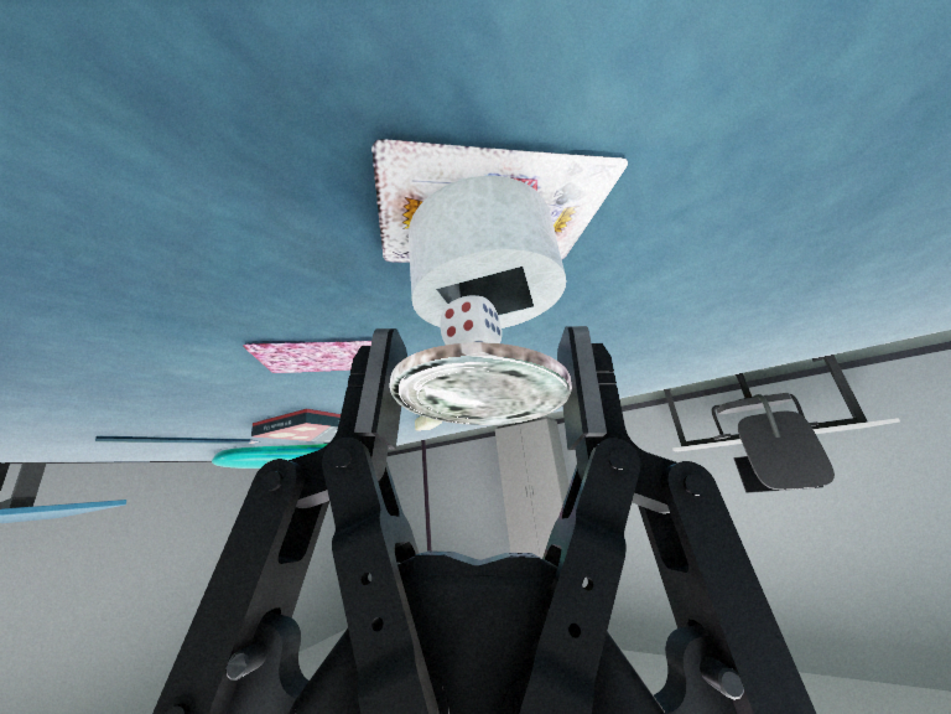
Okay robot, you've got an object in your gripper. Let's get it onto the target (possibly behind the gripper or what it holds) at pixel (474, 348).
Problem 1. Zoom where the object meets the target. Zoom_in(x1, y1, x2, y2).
zoom_in(310, 210, 580, 480)
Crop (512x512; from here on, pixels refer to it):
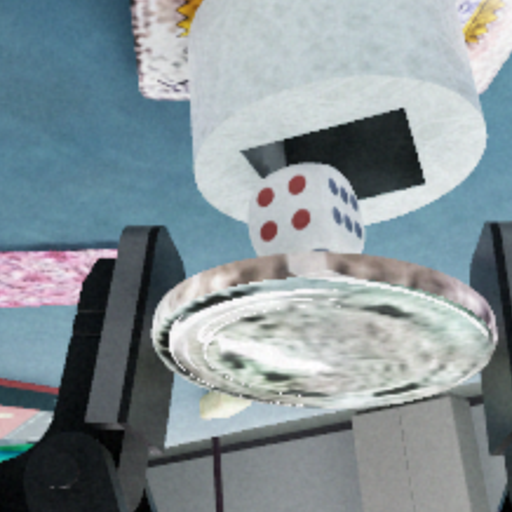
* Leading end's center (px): [323, 338]
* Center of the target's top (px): [312, 263]
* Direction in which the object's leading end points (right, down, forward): [0.02, -0.88, 0.48]
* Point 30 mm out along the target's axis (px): [330, 421]
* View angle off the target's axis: 68°
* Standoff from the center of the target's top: 1.56 cm
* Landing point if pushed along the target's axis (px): [314, 258]

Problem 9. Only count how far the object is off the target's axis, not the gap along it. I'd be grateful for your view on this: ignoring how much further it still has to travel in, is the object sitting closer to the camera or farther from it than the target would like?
closer

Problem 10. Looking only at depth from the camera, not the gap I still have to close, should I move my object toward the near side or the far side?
Toward the far side.

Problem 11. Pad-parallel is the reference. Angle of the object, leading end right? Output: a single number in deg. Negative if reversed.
0

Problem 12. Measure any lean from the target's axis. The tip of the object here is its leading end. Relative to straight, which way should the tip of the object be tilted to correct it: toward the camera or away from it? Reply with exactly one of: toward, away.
toward

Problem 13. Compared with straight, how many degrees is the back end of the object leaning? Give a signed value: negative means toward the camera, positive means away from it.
-9°

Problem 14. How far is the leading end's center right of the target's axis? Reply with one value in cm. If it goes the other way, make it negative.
0.05

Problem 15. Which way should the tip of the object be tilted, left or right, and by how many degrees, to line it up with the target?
Left, 7 degrees

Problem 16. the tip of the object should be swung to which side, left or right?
left
